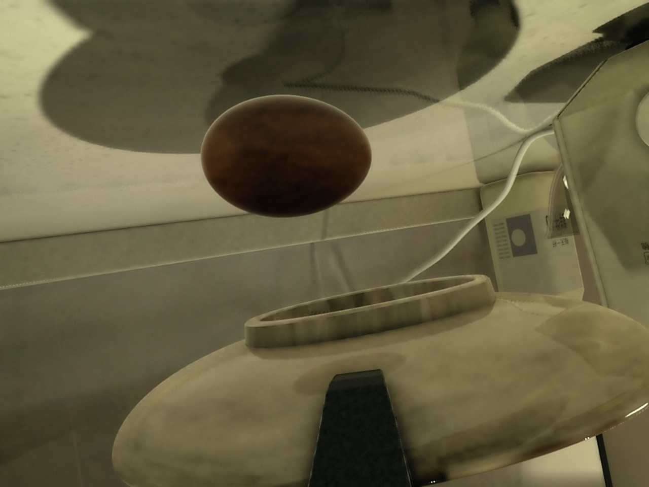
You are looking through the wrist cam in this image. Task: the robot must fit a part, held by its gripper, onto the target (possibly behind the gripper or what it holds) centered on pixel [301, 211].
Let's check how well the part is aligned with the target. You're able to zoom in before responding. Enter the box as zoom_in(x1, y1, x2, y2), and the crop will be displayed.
zoom_in(200, 110, 550, 460)
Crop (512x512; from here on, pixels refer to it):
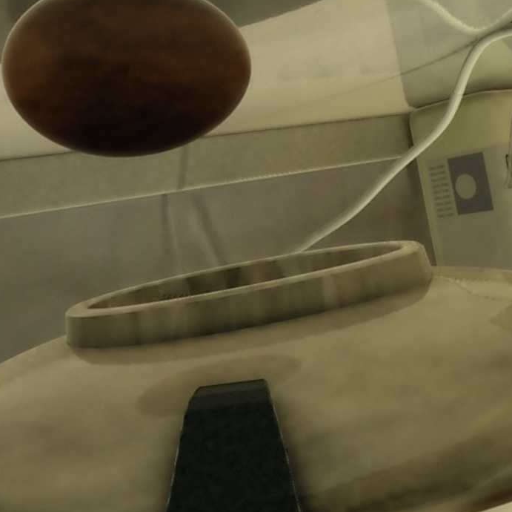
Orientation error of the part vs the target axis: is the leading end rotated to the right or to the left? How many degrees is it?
1 degree left
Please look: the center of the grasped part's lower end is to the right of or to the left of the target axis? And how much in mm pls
17.0 mm right
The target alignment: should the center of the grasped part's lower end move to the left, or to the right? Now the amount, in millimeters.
17.0 mm left
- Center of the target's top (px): (149, 148)
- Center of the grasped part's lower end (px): (243, 272)
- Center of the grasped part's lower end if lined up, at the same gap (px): (173, 286)
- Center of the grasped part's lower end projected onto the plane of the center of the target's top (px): (218, 138)
